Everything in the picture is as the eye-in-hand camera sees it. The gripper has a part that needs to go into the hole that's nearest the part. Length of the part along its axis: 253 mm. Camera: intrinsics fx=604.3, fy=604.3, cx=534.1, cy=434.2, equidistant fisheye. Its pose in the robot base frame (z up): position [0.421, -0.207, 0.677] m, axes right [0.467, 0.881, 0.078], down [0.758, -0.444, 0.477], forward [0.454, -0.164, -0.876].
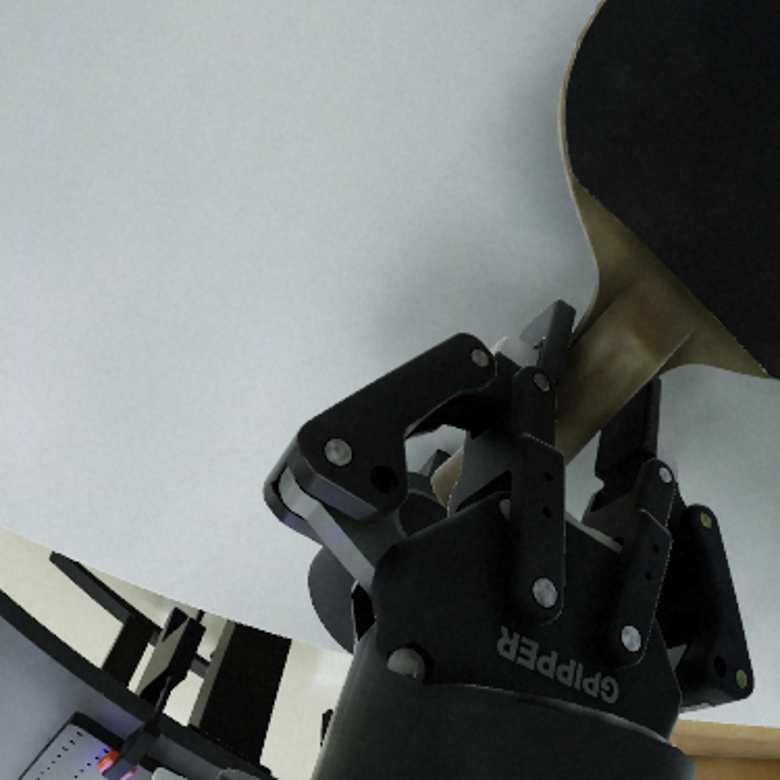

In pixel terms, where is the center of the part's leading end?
x=467, y=508
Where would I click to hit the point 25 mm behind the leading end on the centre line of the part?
x=515, y=457
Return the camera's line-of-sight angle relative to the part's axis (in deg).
65.4°
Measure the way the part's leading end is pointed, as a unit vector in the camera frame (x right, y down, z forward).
[-0.66, 0.71, 0.26]
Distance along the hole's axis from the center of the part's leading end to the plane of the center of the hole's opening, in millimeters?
10 mm
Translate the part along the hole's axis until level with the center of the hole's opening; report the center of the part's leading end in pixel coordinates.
x=451, y=526
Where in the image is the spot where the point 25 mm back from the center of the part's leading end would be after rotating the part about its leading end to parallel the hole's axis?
x=514, y=458
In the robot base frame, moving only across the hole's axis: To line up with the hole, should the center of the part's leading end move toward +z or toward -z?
+z
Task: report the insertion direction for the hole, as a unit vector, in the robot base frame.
[0.36, -0.93, 0.00]
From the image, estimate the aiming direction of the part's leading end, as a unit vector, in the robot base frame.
[0.35, -0.94, 0.06]
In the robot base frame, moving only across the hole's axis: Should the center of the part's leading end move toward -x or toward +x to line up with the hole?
-x
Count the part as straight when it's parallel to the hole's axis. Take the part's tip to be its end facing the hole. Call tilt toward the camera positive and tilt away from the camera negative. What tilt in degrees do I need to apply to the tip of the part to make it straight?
-3.3°
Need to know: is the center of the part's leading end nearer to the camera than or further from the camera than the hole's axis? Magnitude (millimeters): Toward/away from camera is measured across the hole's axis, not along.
further, 7 mm
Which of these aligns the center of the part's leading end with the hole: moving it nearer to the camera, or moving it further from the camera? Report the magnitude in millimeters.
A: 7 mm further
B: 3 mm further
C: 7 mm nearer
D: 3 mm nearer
C
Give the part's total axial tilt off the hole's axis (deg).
3.3°
